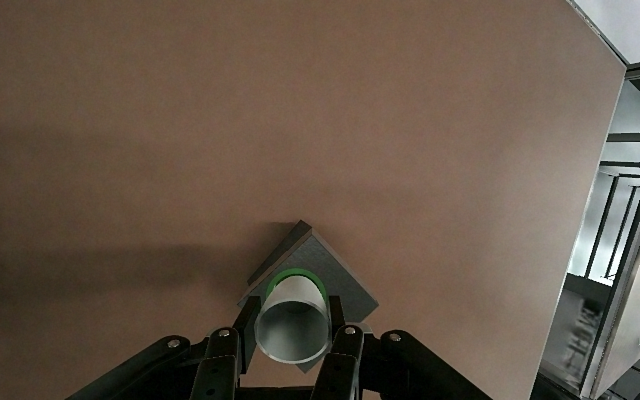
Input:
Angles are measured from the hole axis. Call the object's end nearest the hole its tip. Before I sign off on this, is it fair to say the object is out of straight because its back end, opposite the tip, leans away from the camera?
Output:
Yes
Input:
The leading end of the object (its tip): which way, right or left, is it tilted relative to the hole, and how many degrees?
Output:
Left, 2°
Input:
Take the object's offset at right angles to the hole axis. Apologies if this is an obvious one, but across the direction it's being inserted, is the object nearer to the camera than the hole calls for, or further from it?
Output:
nearer
